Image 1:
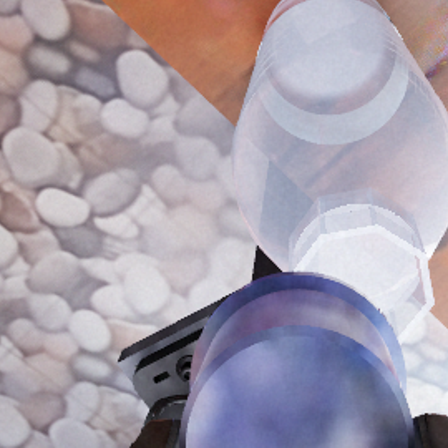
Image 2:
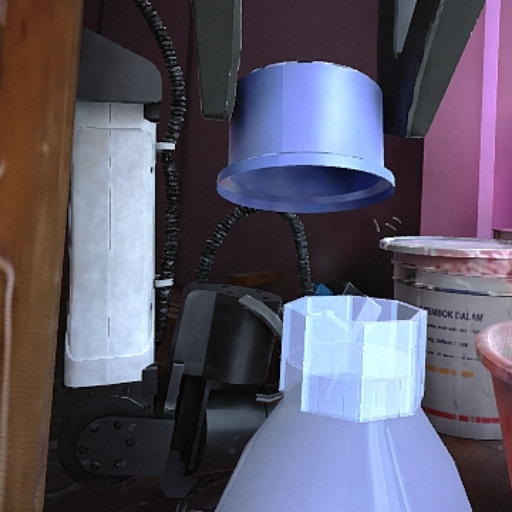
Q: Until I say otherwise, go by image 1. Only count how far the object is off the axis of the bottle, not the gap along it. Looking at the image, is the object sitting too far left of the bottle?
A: Yes
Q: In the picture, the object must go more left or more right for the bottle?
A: More right
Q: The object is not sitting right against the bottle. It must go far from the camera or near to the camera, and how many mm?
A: Near to the camera, by 0.7 mm.
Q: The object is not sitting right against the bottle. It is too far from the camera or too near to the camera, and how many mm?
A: Too far from the camera, by 0.7 mm.
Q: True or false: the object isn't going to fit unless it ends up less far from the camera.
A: True
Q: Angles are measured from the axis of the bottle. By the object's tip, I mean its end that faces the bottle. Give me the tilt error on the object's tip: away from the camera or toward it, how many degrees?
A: Away from the camera, 15°
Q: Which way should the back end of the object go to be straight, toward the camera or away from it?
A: Away from the camera, by 15°.
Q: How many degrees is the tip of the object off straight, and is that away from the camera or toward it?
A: 15°, away from the camera
